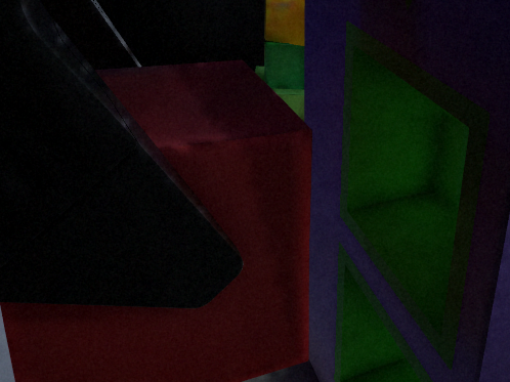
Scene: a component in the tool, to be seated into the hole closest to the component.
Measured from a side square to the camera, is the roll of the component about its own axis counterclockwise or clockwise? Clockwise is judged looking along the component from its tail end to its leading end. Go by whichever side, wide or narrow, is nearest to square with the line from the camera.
clockwise
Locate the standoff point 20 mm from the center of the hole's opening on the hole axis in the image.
(315, 196)
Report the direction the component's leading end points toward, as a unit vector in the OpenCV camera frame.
[0.91, -0.10, 0.40]
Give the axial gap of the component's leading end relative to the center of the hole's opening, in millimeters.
28.6 mm
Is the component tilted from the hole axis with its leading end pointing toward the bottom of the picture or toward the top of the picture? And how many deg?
down, 2°
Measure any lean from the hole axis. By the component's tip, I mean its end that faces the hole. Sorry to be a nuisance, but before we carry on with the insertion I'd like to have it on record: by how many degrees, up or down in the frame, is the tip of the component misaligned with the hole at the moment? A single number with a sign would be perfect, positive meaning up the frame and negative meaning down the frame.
-2°
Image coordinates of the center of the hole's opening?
(393, 179)
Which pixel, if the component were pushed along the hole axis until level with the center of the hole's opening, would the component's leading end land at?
(385, 170)
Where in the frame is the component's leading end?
(273, 194)
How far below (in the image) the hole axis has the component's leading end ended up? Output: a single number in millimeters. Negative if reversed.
-2.5
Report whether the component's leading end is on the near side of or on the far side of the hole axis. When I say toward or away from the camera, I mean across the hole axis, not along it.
far side
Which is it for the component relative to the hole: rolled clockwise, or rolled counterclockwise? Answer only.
counterclockwise
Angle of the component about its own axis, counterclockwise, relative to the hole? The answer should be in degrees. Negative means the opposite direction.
5
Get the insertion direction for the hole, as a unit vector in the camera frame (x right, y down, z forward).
[0.91, -0.14, 0.39]
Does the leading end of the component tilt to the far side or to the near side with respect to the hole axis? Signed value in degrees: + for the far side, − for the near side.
1
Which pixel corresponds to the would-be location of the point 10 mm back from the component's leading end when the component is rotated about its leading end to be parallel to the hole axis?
(229, 203)
